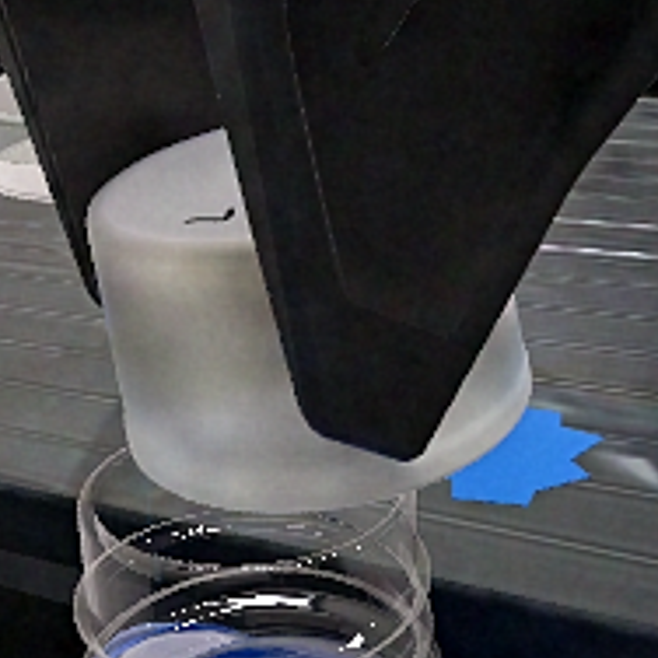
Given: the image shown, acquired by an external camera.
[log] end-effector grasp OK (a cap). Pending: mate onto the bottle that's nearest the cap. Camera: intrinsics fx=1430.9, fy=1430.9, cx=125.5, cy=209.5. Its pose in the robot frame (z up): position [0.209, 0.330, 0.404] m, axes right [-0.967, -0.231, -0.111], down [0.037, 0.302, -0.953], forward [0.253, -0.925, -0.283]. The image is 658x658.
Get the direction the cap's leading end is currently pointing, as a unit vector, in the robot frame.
[-0.09, -0.07, -0.99]

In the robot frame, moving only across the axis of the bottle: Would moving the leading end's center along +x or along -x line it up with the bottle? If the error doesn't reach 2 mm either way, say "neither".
+x

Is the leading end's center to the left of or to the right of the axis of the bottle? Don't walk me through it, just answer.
right

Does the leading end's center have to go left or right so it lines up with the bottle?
left

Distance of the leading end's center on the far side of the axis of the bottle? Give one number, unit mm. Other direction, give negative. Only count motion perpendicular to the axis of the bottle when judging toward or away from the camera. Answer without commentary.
+4

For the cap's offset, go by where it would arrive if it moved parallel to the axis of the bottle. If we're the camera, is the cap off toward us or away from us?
away from us

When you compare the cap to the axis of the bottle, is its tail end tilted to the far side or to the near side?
near side

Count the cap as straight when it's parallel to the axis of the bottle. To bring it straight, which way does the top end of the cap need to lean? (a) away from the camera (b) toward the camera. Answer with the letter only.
a

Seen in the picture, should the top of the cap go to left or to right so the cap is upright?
right

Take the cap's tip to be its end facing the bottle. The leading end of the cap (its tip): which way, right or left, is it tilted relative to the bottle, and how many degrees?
Right, 6°

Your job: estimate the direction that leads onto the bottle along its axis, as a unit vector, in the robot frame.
[0.00, 0.00, -1.00]

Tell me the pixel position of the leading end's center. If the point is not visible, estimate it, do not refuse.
(325, 403)

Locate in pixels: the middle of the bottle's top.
(243, 483)

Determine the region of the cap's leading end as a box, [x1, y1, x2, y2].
[129, 314, 532, 515]

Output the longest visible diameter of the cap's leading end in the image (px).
406 px

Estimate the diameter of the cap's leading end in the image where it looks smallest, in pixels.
192 px

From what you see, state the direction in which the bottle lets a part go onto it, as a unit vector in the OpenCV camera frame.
[0.11, 0.95, 0.28]

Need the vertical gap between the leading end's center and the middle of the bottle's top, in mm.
6 mm

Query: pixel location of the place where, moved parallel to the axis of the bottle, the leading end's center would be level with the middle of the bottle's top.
(329, 456)
